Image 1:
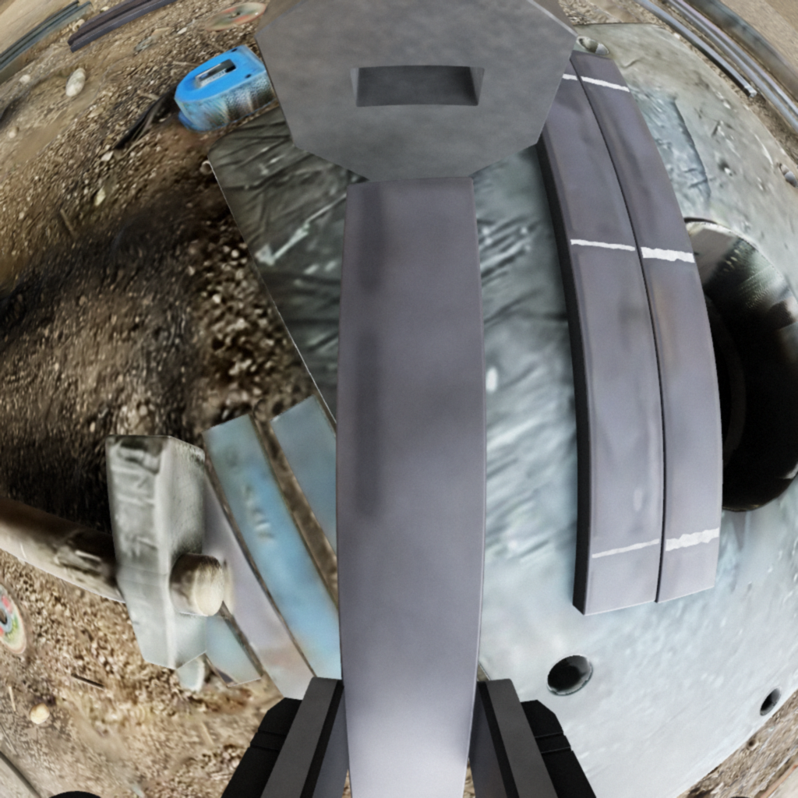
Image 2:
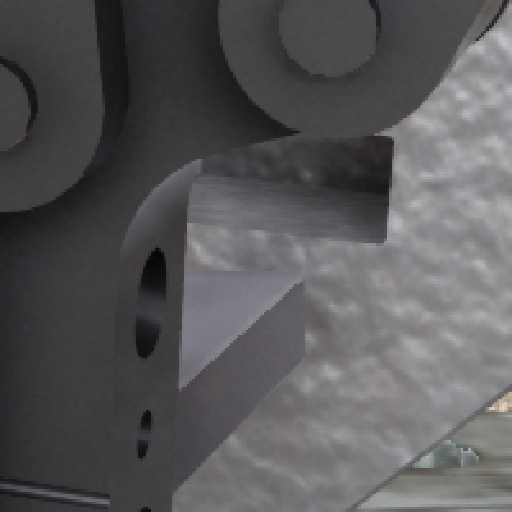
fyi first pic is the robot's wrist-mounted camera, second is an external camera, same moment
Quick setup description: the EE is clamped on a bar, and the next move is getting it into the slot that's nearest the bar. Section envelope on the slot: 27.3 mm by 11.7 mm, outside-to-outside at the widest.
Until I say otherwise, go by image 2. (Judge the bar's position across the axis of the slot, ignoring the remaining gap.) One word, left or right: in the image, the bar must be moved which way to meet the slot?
right
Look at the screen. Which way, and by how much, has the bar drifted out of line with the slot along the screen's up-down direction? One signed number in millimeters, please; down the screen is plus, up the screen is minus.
+9.9 mm
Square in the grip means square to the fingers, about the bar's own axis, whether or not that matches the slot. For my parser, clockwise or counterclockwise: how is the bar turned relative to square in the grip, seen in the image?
counterclockwise
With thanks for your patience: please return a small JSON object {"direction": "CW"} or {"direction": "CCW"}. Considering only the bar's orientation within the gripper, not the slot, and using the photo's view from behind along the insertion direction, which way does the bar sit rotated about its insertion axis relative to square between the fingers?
{"direction": "CCW"}
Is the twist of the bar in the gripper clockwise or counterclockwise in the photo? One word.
counterclockwise
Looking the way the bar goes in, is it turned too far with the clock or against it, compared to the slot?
Against it
